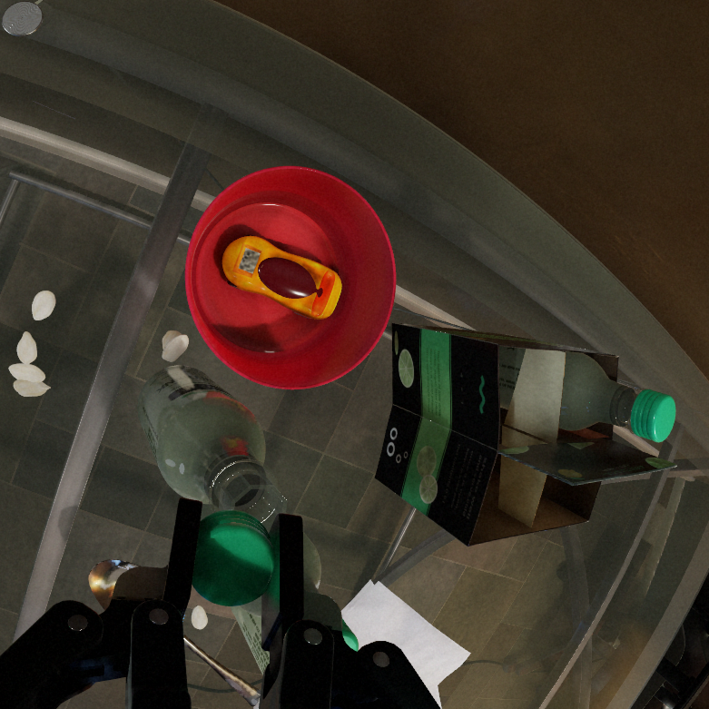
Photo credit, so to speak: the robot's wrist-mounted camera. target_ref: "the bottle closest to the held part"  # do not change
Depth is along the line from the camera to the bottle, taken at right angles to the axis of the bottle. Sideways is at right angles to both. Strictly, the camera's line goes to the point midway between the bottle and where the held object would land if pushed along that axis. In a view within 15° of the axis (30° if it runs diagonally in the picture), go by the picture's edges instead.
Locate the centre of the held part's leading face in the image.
[229, 547]
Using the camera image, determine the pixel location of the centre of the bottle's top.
[258, 512]
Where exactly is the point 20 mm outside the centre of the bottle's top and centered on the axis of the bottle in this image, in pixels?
[278, 539]
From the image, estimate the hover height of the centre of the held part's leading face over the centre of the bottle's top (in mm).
6.4
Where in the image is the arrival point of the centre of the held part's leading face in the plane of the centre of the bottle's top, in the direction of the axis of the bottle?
[224, 538]
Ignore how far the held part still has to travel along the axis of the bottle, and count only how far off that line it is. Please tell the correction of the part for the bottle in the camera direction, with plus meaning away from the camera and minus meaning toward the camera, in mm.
-1.2 mm
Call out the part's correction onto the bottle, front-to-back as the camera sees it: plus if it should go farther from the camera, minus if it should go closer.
-1.2 mm
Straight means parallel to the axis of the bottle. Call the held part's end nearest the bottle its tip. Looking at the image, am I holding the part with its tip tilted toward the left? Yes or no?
No
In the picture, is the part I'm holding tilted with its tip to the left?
No
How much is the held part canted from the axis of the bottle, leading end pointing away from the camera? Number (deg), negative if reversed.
11
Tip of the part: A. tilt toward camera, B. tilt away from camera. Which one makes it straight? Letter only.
A
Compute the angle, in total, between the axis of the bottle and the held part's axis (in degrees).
13
